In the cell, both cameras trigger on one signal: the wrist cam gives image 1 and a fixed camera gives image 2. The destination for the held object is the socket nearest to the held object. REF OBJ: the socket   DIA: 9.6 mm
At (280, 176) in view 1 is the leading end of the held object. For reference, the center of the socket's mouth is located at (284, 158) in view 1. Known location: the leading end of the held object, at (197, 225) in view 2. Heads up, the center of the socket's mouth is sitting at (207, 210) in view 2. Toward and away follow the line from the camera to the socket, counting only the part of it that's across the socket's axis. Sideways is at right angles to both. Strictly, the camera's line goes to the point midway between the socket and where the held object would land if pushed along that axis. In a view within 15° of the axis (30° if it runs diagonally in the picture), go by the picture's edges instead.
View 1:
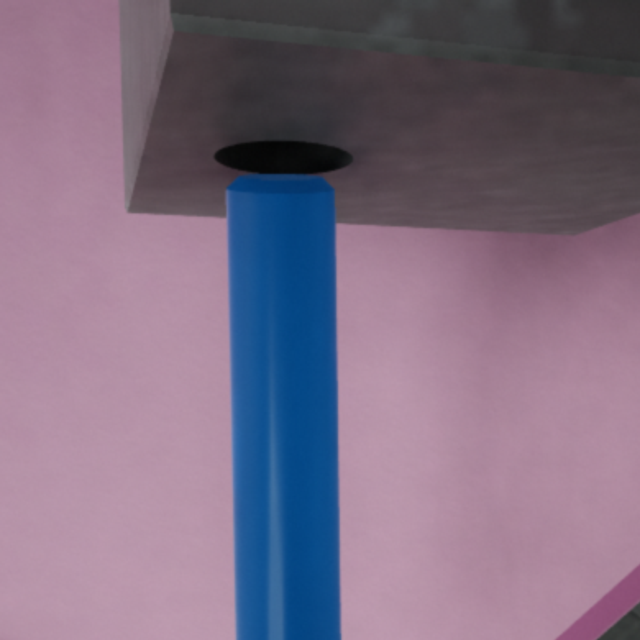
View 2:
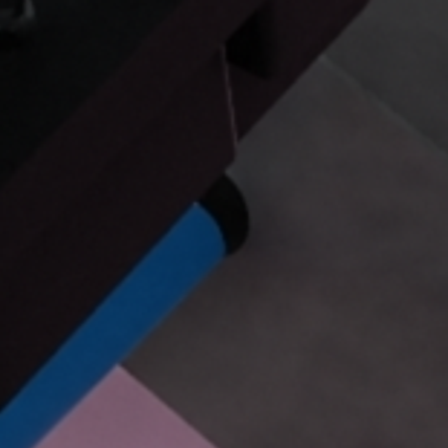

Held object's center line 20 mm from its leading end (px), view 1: (285, 443)
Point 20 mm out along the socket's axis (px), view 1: (286, 447)
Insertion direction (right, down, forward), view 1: [0.00, -0.99, -0.12]
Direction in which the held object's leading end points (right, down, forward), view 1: [0.01, -0.92, -0.40]
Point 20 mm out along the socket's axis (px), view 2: (79, 288)
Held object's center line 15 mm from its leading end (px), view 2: (99, 319)
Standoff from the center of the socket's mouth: 0.9 mm
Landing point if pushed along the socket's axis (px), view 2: (202, 222)
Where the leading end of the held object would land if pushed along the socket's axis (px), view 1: (280, 164)
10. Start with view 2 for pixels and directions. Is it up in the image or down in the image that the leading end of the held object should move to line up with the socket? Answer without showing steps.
Up
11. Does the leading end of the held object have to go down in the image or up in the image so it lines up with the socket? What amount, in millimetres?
0.7 mm up
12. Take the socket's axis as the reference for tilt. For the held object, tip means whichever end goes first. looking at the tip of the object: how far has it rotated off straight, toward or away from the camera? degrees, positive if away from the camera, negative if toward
-13°
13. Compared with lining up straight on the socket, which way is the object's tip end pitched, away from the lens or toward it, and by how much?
Toward the lens, 13°
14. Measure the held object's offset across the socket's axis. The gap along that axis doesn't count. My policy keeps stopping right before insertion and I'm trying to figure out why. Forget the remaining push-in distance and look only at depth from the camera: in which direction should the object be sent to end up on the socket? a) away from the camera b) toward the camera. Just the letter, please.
b
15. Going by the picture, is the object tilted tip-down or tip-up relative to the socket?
tip-up
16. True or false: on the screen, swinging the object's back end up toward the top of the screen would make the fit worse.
False
